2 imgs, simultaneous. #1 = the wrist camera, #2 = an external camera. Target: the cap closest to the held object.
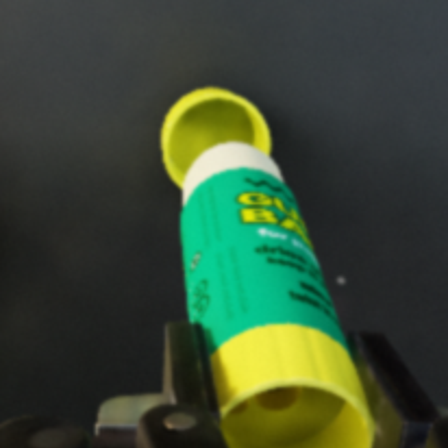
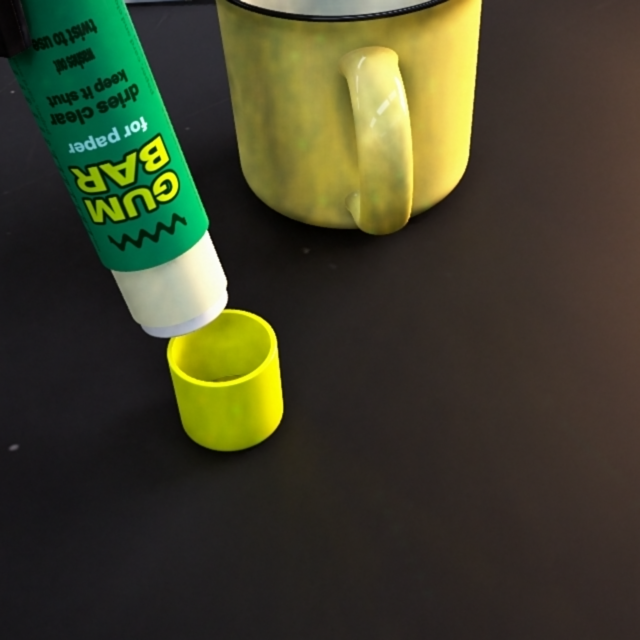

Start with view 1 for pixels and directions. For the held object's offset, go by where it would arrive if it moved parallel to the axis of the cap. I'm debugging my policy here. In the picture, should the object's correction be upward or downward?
Upward

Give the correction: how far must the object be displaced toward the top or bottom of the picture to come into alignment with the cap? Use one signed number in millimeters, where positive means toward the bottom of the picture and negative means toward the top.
-8.5 mm

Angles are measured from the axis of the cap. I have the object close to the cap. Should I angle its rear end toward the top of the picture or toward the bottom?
Top

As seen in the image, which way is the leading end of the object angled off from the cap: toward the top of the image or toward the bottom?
top

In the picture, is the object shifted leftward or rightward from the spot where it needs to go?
It's shifted rightward.

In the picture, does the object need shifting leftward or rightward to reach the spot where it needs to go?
It needs shifting leftward.

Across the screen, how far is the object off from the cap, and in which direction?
3.3 mm to the right
